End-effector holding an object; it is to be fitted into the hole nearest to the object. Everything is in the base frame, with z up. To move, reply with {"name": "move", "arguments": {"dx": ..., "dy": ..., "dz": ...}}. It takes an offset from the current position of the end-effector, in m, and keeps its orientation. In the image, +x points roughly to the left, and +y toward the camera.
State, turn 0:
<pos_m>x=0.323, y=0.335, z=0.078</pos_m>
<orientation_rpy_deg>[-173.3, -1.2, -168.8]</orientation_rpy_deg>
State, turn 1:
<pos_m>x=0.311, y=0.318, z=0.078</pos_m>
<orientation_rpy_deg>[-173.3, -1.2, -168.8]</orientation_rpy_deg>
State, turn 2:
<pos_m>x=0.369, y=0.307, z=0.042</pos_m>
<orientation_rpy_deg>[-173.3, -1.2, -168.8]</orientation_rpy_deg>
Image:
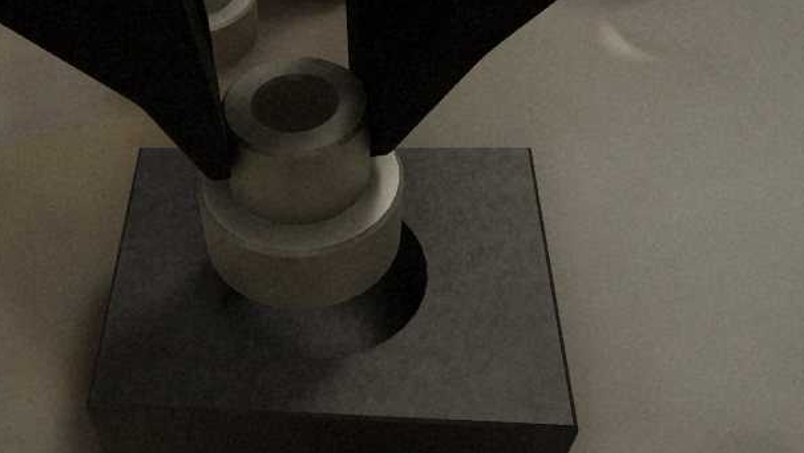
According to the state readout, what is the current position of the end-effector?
x=0.369, y=0.307, z=0.042
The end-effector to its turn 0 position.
{"name": "move", "arguments": {"dx": -0.046, "dy": 0.028, "dz": 0.036}}
